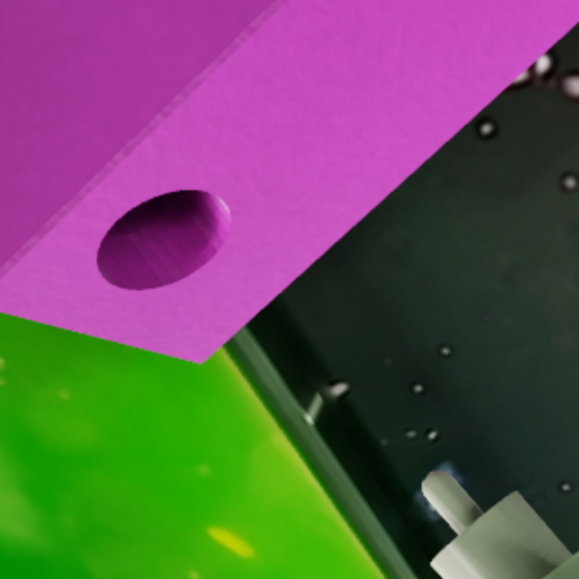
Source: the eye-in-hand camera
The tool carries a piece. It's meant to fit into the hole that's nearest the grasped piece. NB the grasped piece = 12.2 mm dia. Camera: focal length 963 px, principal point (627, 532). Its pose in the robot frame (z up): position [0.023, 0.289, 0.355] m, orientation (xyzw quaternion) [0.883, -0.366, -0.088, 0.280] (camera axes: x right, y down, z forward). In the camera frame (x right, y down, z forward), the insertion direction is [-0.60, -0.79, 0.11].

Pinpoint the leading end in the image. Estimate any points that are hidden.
(427, 474)

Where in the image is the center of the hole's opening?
(166, 241)

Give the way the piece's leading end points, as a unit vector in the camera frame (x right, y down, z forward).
[-0.65, -0.76, -0.04]

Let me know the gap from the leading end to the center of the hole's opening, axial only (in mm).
34.6

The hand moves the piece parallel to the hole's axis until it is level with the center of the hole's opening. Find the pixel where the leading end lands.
(205, 174)

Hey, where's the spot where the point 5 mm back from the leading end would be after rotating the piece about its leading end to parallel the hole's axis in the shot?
(461, 519)

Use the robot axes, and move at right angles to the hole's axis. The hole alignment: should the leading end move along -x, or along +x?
-x

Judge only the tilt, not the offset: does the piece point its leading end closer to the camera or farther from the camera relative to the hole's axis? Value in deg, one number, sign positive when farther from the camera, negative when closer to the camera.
-7.7

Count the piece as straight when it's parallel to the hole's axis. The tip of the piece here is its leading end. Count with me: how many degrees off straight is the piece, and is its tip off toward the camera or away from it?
7.7 degrees, toward the camera.

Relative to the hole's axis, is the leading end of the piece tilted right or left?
Left

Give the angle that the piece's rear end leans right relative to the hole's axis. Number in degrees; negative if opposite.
+4.5

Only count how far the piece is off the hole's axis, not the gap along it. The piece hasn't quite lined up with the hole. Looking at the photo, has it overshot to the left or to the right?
It has overshot to the right.

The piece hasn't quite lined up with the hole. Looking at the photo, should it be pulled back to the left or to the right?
It should be pulled back to the left.

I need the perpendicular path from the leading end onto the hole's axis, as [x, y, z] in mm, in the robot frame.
[-8.3, -0.7, -1.0]

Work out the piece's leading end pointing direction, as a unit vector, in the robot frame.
[0.00, 0.91, -0.43]

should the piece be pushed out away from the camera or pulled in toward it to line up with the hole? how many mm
pushed out away from the camera, 5.4 mm

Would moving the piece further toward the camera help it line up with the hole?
No
